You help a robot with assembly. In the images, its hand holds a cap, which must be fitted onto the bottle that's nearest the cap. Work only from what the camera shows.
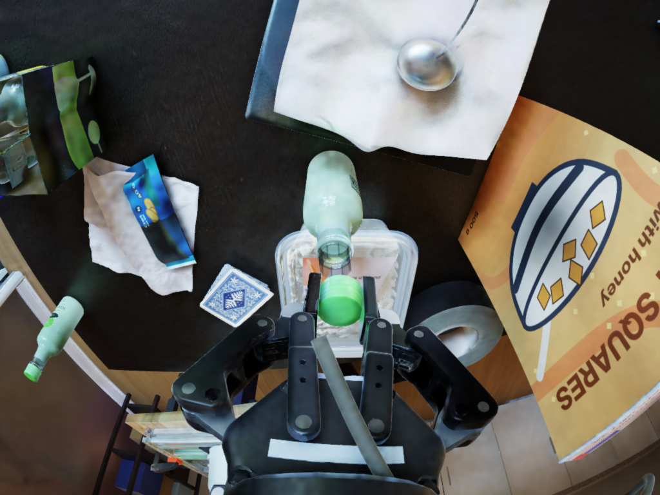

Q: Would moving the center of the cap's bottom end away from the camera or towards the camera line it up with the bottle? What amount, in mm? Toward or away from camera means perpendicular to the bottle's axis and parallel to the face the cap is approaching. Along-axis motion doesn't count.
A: towards, 6.9 mm

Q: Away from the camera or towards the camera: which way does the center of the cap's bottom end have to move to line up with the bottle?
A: towards

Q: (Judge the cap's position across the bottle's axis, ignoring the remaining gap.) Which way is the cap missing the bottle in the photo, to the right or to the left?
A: It's missing it to the right.

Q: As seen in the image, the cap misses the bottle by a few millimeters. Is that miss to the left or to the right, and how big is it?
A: To the right, 2.6 mm

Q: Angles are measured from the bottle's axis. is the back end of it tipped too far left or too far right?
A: left

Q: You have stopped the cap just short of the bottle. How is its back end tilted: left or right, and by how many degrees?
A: Left, 4°
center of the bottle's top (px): (335, 267)
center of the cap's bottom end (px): (340, 290)
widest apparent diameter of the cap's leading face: 43 px
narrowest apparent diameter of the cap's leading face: 31 px
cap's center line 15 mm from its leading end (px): (339, 308)
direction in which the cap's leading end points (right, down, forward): [0.06, -0.58, 0.81]
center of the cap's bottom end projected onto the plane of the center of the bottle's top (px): (339, 276)
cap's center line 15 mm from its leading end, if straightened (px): (341, 308)
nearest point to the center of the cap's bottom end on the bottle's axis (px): (336, 282)
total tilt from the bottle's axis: 4 degrees
